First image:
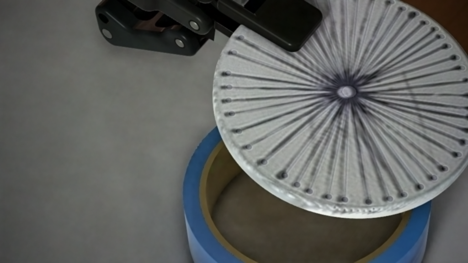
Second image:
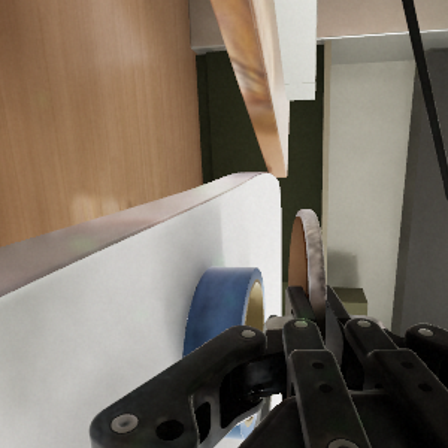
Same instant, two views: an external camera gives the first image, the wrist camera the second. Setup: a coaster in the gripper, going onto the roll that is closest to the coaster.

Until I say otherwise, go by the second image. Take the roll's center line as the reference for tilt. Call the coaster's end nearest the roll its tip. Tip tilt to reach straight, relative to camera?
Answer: 8° away from the camera.
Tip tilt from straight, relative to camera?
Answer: 8° toward the camera.
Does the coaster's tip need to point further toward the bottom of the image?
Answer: No
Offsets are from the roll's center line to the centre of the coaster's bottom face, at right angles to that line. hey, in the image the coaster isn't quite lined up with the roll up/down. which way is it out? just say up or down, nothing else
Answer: up
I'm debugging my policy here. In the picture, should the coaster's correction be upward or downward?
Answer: Downward
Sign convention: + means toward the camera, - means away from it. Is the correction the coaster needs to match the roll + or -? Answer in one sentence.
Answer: The correction is -.
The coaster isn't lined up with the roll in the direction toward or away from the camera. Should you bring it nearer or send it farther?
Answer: Farther
